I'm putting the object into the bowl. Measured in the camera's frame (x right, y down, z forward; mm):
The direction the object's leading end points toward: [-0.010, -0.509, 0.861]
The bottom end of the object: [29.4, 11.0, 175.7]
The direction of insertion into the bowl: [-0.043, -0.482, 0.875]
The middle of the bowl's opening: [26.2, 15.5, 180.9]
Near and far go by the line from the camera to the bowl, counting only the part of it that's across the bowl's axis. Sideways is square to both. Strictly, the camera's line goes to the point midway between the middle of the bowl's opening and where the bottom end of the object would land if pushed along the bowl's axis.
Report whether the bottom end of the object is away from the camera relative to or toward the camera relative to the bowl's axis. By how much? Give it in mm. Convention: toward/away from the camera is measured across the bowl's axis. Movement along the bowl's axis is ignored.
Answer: toward, 5.0 mm
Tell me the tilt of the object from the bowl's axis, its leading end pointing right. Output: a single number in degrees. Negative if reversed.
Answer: +2
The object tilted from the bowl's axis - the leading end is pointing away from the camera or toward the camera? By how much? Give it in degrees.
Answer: toward, 1 degree
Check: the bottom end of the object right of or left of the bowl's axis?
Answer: right
